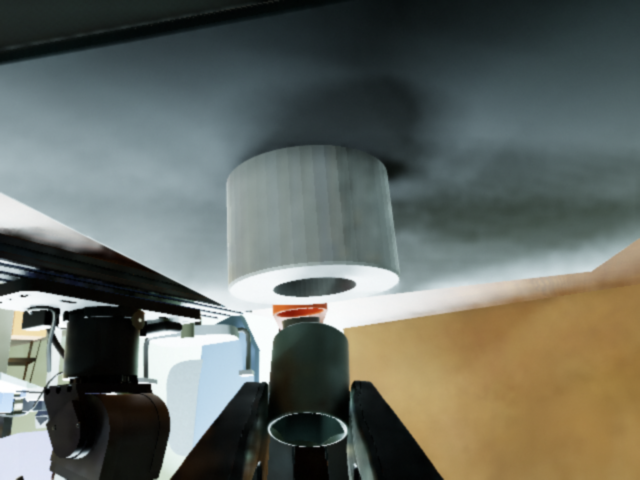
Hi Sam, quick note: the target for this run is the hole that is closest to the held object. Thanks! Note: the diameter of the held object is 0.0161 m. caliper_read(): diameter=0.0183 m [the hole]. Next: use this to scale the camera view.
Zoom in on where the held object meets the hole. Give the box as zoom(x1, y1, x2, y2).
zoom(200, 250, 410, 460)
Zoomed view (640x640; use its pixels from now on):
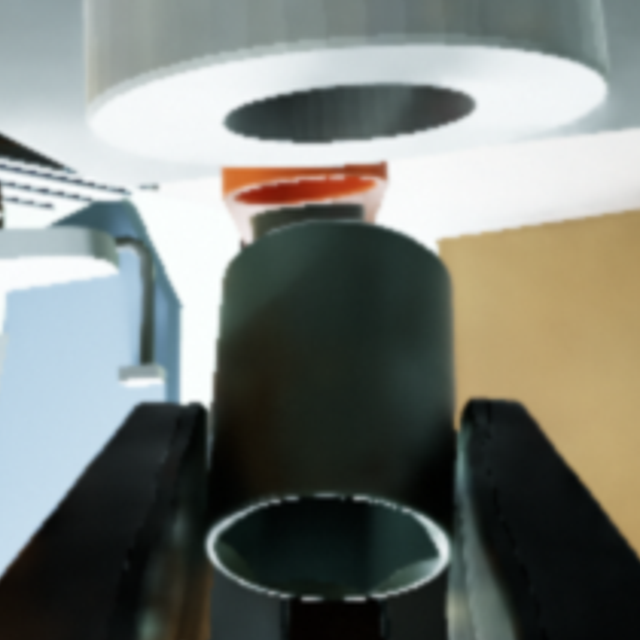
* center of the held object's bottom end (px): (337, 281)
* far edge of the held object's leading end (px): (338, 341)
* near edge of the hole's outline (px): (349, 84)
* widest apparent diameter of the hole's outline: 254 px
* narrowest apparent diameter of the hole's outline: 57 px
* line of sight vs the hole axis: 77°
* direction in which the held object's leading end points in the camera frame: [0.01, -0.71, 0.70]
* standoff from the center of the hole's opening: 11.6 mm
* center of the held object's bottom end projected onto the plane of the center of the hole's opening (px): (326, 119)
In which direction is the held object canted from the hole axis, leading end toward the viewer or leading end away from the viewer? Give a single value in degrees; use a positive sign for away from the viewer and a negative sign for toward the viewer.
26
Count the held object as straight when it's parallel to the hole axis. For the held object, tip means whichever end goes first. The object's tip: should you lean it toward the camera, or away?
toward
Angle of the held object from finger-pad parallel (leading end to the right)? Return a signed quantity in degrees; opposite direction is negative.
2
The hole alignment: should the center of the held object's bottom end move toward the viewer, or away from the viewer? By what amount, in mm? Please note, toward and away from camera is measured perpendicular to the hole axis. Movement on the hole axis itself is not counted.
0.7 mm toward
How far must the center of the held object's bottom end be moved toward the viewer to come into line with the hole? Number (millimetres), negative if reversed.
0.7
